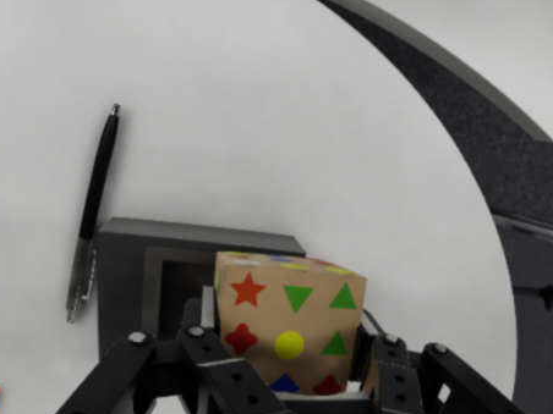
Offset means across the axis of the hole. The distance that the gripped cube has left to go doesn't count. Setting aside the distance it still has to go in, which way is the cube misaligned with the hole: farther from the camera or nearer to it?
Nearer
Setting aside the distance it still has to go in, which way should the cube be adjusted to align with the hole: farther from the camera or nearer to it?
Farther
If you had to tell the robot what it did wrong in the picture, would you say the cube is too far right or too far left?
I'd say it's too far right.
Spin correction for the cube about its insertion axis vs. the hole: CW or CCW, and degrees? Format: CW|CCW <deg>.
CW 2
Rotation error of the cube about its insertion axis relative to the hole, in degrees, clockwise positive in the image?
-2
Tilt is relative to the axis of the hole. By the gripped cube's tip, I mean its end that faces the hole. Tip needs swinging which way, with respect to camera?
Toward the camera.
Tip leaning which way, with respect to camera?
Away from the camera.
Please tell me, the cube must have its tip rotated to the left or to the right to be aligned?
To the right.
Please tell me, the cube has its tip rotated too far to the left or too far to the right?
Too far to the left.
